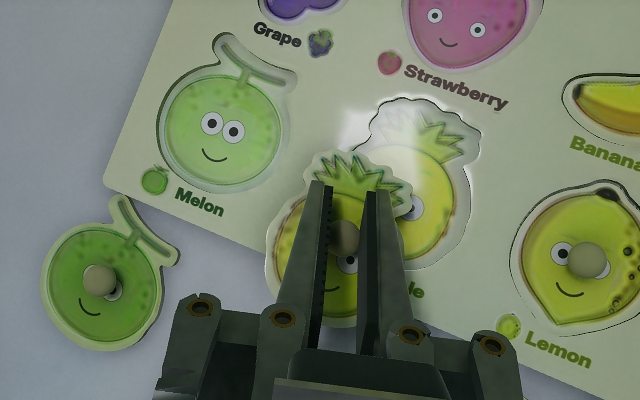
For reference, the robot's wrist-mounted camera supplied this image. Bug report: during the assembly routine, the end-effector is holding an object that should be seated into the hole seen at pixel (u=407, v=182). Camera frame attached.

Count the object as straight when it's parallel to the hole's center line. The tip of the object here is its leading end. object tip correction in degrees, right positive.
11.2

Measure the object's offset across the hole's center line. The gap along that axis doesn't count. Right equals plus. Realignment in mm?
24 mm

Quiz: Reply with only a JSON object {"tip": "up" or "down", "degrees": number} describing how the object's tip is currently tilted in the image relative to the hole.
{"tip": "down", "degrees": 5.2}

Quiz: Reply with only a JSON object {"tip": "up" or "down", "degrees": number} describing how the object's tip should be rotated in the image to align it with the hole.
{"tip": "up", "degrees": 5.2}

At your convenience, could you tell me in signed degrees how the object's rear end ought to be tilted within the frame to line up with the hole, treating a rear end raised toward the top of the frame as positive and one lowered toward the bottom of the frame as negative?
-5.2°

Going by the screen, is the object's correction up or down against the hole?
The correction is up on the screen.

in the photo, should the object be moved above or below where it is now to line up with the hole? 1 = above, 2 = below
1
